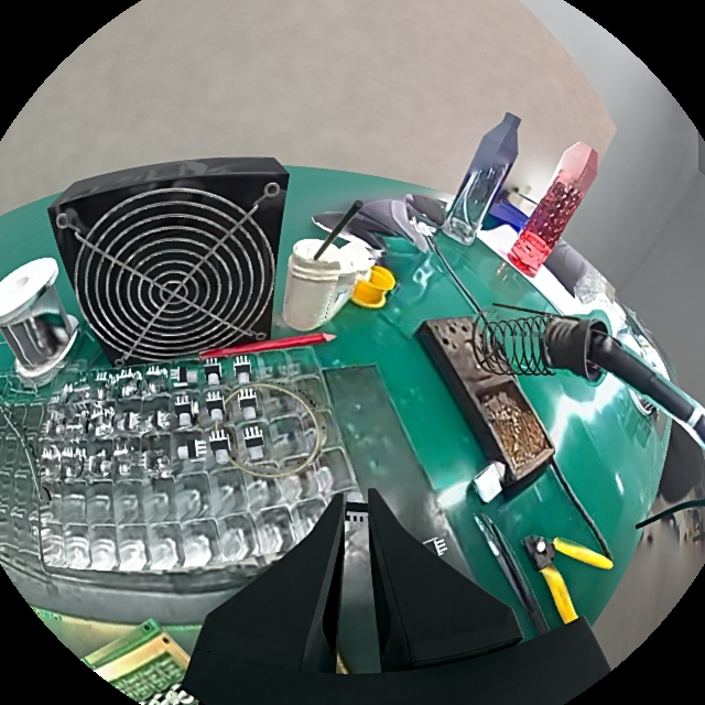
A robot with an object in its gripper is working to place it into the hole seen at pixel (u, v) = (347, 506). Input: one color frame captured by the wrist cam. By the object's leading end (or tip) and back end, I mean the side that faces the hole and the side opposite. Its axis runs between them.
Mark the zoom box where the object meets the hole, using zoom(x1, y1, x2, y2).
zoom(260, 440, 410, 590)
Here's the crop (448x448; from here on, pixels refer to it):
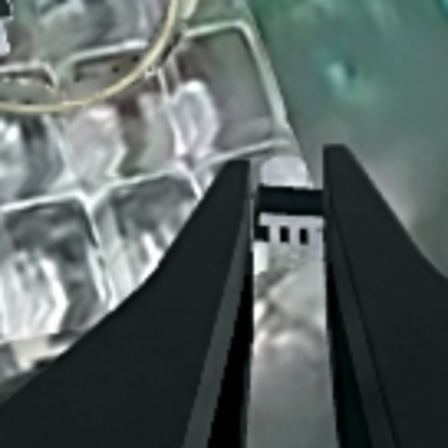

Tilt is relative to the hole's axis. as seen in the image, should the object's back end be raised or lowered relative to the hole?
it should be lowered.

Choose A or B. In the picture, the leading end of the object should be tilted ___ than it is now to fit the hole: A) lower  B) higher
B

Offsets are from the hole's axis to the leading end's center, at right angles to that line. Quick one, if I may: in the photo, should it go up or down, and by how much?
Up, 9 mm

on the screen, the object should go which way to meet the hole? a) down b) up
b
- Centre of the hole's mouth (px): [260, 199]
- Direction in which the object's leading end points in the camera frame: [-0.22, 0.82, 0.53]
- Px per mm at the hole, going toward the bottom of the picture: 5.4
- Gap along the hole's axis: 0.026 m
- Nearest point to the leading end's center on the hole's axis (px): [303, 171]
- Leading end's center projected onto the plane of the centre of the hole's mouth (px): [238, 246]
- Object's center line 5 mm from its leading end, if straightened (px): [287, 224]
